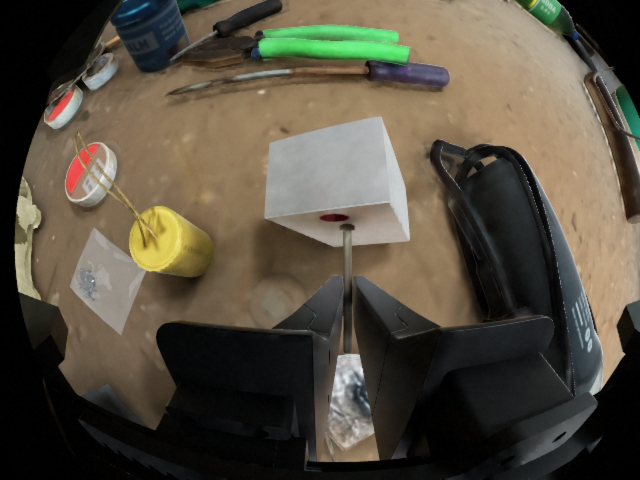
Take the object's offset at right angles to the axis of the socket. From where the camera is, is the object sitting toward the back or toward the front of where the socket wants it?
back

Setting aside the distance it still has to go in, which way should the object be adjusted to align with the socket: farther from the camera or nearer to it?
Nearer

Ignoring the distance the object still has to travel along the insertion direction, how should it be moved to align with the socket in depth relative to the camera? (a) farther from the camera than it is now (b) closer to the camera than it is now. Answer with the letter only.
b

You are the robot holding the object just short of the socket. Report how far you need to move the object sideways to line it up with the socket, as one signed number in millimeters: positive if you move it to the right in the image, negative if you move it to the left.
-5.2 mm
